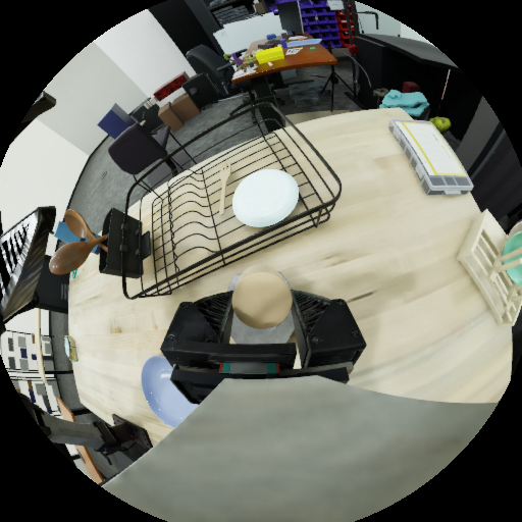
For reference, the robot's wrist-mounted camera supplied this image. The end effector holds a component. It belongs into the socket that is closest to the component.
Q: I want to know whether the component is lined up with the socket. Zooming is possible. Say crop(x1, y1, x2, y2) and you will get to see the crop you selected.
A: crop(190, 230, 370, 410)
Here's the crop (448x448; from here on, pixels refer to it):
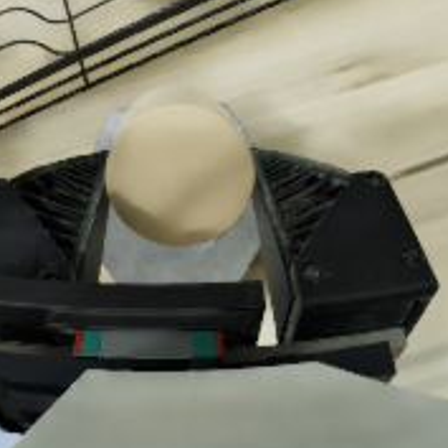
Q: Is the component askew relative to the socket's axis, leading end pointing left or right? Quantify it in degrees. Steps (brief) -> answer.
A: Leading end at (176,142)
50 mm back along its center line: (180,173)
If it were straight, that would be at (178,155)
The difference has a component of 1.4 px right
At about 2.54 px/mm, that's 1.4 / 2.54 = 0.6 mm
Its tail end leans asin(0.6 / 50) = 1° that way, so its leading end points left
So: 1 degree left
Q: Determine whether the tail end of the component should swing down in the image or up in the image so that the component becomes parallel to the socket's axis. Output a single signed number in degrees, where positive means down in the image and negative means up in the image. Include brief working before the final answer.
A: Leading end at (176,142)
50 mm back along its center line: (180,173)
If it were straight, that would be at (178,155)
The difference has a component of 18.5 px down in the image
At about 2.51 px/mm, that's 18.5 / 2.51 = 7.4 mm
Its tail end leans asin(7.4 / 50) = 9° that way, so its leading end points up in the image
So: -9
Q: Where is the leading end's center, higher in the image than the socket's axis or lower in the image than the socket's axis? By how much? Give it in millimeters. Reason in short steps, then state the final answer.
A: Leading end at (176,142), socket at (175,205)
Gap along the axis ≈ 13.8 mm
Pushed straight in, it lands at (176,140)
Its miss has a component of 65.4 px up in the image
Scale that way ≈ 1.86 px/mm
Offset = 65.4 / 1.86 = 35.2 mm
So: 35.2 mm higher
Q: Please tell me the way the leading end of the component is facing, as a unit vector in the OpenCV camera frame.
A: [-0.03, -0.11, 0.99]
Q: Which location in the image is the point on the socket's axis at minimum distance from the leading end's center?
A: (175,211)
